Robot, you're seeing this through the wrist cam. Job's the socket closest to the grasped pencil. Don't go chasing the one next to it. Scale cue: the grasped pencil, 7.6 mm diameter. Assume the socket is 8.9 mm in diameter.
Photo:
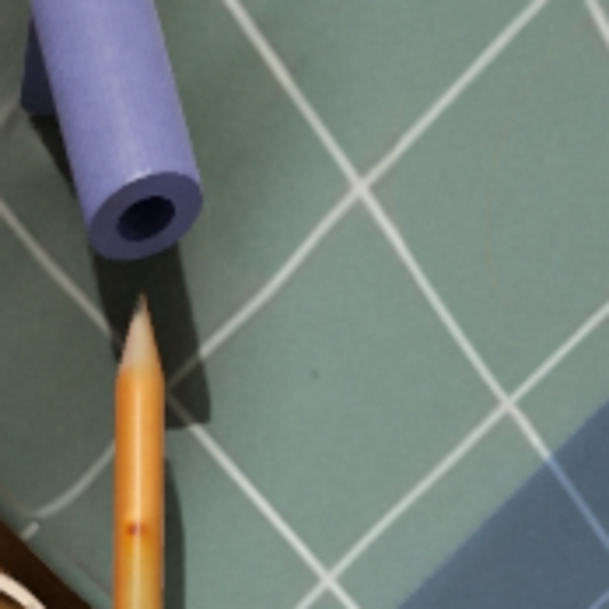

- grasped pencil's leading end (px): (141,291)
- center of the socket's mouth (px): (145,219)
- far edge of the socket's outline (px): (149,238)
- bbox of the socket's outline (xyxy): [116, 196, 174, 241]
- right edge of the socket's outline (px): (175,207)
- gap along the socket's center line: 7.0 mm
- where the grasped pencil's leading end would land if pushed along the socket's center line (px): (130,249)
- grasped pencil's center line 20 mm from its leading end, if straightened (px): (172,414)

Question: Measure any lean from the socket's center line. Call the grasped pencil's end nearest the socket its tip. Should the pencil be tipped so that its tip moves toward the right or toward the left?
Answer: Its tip should move toward the left.

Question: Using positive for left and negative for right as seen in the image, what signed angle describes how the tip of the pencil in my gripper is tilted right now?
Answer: -14°

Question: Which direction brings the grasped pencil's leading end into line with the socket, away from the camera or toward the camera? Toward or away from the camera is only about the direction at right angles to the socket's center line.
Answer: toward

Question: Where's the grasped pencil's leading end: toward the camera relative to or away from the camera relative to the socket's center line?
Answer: away
